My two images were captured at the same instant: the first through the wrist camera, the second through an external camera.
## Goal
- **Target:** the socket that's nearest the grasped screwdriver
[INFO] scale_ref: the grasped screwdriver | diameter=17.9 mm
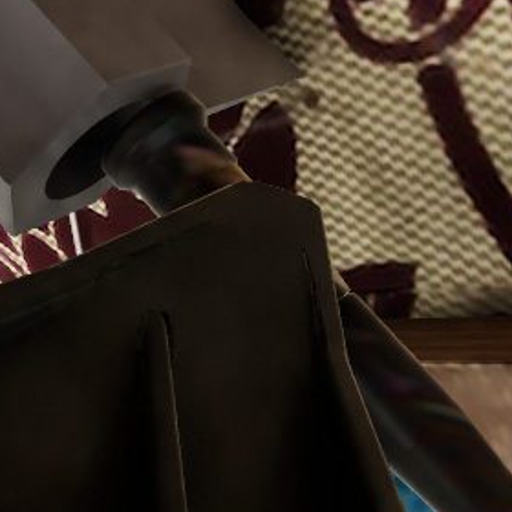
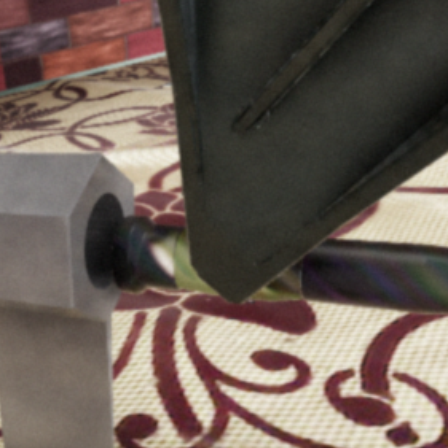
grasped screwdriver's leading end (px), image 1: (144, 129)
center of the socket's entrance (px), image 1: (101, 151)
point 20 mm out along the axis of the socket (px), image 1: (186, 248)
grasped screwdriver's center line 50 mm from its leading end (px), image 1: (378, 386)
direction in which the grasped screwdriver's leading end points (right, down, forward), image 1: [-0.64, -0.72, 0.28]
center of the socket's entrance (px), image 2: (105, 241)
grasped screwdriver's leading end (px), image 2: (125, 253)
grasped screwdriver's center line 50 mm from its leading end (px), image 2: (374, 274)
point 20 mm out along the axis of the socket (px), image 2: (195, 248)
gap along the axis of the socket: 2 mm
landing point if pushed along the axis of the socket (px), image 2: (117, 252)
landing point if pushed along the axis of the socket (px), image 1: (135, 119)
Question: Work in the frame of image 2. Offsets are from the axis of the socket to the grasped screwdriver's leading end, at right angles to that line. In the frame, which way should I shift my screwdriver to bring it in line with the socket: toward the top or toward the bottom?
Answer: top
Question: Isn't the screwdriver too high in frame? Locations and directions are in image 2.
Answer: No
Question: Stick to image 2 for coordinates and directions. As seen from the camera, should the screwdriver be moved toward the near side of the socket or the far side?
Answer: near
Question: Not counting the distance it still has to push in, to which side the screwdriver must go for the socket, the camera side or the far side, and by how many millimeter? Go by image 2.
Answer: To the camera side, 7 mm.
